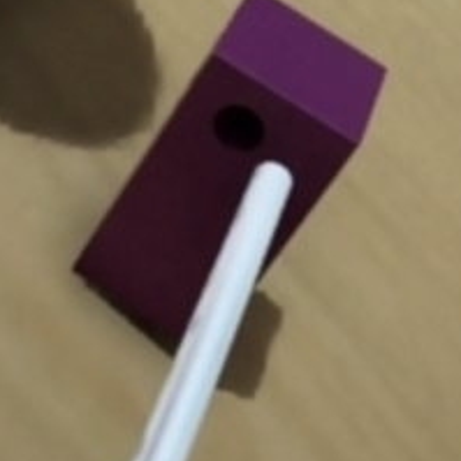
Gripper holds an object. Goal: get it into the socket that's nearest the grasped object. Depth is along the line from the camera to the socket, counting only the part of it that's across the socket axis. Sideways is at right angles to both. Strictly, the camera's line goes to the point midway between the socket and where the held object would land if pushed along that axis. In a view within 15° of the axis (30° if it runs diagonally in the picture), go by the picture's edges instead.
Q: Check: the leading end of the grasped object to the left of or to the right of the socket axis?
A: Right

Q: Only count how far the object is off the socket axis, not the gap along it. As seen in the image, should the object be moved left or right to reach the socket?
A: Left

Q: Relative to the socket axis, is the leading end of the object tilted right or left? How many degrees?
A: Left, 1 deg

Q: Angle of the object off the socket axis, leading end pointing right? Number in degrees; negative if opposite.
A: -1

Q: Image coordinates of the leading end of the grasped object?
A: [272, 179]

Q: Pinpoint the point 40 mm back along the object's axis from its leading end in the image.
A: [195, 373]

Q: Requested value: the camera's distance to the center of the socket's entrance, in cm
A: 22.8 cm

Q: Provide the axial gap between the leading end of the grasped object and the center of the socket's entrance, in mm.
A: 10.8 mm

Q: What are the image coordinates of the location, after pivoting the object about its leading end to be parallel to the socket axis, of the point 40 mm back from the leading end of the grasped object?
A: [188, 369]

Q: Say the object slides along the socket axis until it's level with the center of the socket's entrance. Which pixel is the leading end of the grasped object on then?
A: [290, 139]
